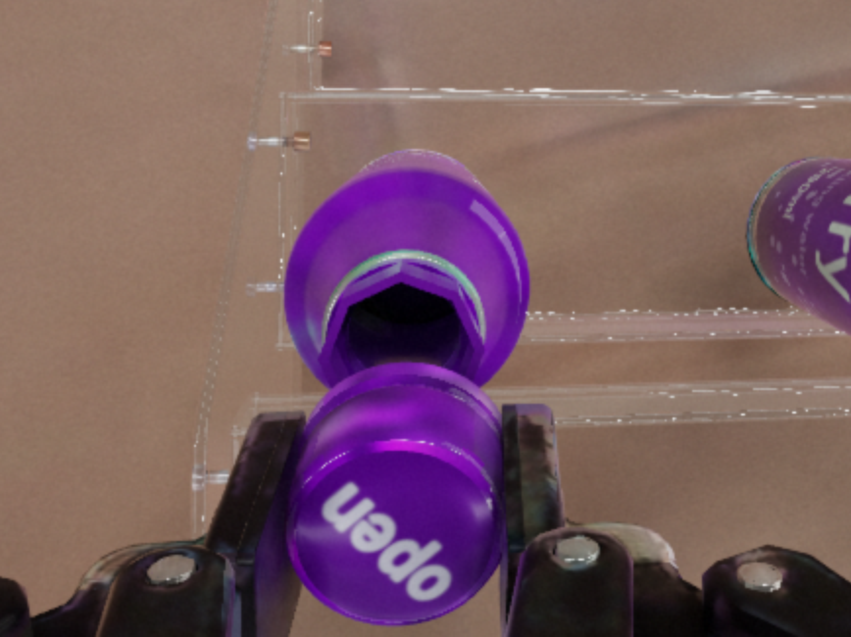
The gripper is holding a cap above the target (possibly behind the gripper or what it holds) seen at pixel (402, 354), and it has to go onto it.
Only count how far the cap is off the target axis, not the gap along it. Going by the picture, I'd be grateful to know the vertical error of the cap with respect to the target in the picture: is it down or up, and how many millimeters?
Down, 12 mm
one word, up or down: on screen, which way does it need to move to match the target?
up
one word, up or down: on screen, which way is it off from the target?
down
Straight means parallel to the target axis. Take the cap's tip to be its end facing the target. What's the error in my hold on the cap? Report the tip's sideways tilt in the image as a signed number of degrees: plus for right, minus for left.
3.1°
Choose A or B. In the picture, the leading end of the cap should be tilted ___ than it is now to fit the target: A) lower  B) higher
A
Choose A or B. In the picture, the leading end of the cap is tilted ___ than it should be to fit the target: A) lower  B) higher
B
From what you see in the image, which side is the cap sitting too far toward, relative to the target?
The right
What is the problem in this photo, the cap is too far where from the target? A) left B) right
B
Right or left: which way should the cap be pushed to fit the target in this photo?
It should be pushed to the left.
